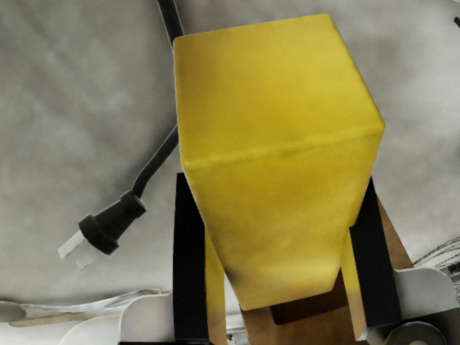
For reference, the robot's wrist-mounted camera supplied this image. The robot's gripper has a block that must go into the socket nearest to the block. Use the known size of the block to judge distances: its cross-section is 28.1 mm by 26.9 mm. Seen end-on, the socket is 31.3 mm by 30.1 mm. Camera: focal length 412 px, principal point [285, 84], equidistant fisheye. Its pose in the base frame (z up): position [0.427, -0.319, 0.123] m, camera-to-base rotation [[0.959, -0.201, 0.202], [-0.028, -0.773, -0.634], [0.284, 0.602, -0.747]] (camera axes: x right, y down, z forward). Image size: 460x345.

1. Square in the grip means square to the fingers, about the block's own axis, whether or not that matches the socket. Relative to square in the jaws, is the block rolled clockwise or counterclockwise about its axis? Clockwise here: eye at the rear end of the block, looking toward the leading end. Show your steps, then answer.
Across its leading end, its midline runs from [234, 271] to [321, 252]
Square in the fingers, that would run from [233, 265] to [322, 258]
So it's rolled about 8° counterclockwise
So: counterclockwise
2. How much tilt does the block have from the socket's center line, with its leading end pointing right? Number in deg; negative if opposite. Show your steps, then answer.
Leading end at [278, 262]
50 mm back along its center line: [273, 185]
If it were straight, that would be at [268, 162]
The difference has a component of 5.2 px right
At about 4.67 px/mm, that's 5.2 / 4.67 = 1.1 mm
Its rear end leans asin(1.1 / 50) = 1° that way, so its leading end points left
So: -1
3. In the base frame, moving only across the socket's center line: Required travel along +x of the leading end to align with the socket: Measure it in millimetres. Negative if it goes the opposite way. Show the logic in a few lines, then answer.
Move right ≈ 10.0 mm, along [0.96, 0.00, 0.27]
Move farther from the camera ≈ -0.2 mm, along [0.27, 0.00, -0.96]
x: 10.0 × 0.96 + -0.2 × 0.27 = 9.5 mm
So: 9.5
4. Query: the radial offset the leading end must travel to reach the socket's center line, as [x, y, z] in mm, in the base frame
[9.6, 0.0, 2.9]
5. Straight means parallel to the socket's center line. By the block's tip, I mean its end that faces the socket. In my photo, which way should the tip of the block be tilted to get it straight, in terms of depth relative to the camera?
Toward the camera
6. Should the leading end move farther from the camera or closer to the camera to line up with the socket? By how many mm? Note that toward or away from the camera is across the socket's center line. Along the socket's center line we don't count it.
closer, 0.2 mm
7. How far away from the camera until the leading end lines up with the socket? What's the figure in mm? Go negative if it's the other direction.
-0.2
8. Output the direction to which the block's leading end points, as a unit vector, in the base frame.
[0.01, -0.99, -0.12]
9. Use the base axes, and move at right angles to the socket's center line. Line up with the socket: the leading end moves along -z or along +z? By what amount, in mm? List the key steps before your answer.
Move right ≈ 10.0 mm, along [0.96, 0.00, 0.27]
Move farther from the camera ≈ -0.2 mm, along [0.27, 0.00, -0.96]
z: 10.0 × 0.27 + -0.2 × -0.96 = 2.9 mm
So: +z, 2.9 mm
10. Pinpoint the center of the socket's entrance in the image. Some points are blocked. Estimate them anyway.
[309, 272]
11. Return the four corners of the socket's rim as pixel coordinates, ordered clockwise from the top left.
[252, 246], [338, 224], [370, 298], [275, 326]
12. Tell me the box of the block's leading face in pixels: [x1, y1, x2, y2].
[226, 216, 333, 311]
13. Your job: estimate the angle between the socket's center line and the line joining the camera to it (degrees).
25°
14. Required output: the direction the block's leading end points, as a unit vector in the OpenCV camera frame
[0.00, 0.69, 0.72]
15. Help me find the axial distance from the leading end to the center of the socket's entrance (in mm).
8.0 mm
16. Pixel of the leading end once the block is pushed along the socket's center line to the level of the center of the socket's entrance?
[279, 273]
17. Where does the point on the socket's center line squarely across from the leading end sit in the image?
[310, 262]
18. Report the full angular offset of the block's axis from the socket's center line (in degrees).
7°
